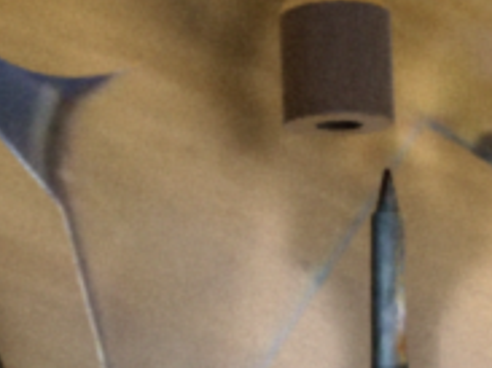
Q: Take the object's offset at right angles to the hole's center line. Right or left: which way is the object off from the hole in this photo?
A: It's off to the right.

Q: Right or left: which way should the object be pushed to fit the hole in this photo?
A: It should be pushed to the left.

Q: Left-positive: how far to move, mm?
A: 8.9 mm
